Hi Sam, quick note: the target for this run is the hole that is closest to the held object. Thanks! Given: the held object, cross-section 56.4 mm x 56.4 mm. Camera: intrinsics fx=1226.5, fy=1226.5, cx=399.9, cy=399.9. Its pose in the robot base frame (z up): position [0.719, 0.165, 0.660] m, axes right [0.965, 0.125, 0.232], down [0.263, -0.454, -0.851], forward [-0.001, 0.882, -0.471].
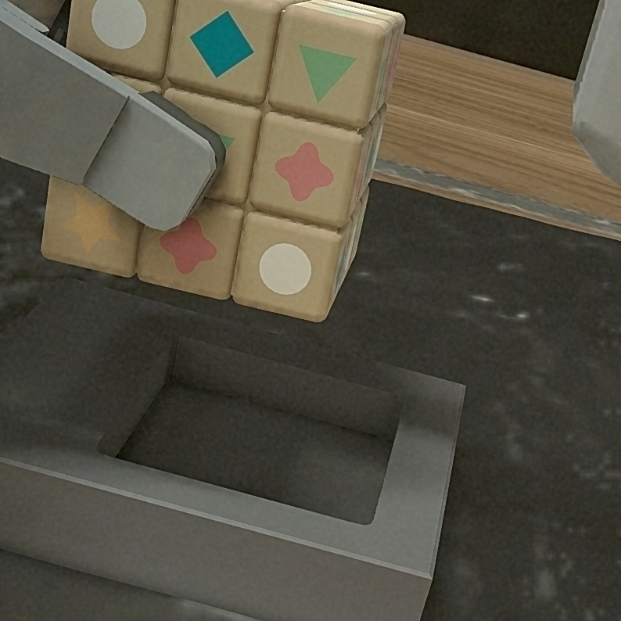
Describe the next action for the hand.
Tilt the held object's tail end 8° toward the camera, pivoting on its leading end. Move the held object 1.8 cm right and 0.3 cm toward the camera. Then slide it straight in.
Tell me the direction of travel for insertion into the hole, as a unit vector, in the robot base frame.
[0.00, 0.00, -1.00]
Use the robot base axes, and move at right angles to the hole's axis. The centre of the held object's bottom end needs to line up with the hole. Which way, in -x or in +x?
+x
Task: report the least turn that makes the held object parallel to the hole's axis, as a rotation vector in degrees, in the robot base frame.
[8, 2, 0]
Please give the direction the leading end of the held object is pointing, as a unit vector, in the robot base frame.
[0.03, -0.14, -0.99]
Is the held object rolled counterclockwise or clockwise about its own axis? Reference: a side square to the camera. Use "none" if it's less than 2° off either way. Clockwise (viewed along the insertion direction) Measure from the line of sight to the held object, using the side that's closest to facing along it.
clockwise
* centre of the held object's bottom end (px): (212, 260)
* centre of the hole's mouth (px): (263, 421)
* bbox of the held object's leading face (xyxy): [37, 205, 354, 327]
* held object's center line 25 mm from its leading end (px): (232, 144)
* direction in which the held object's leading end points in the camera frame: [-0.22, 0.91, 0.34]
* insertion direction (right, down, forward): [-0.23, 0.85, 0.47]
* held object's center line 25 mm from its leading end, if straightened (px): (231, 148)
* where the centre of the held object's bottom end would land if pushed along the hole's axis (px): (187, 400)
